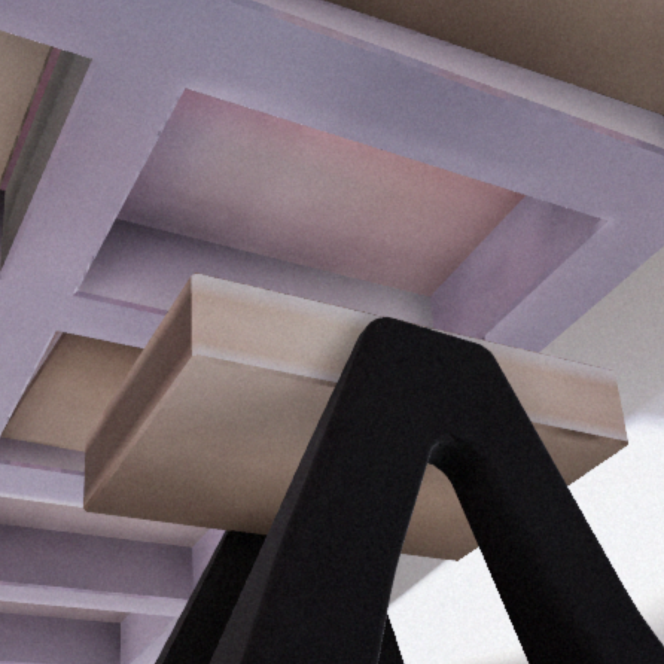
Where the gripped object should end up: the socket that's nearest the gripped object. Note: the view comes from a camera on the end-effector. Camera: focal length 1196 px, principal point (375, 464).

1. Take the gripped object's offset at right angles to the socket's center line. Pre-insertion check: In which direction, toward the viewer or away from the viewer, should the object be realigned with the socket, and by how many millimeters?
Away from the viewer, 2.0 mm

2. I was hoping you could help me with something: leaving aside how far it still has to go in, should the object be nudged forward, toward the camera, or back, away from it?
back

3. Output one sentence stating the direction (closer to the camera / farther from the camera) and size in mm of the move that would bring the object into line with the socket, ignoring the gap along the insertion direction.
Move it 2.0 mm farther from the camera.
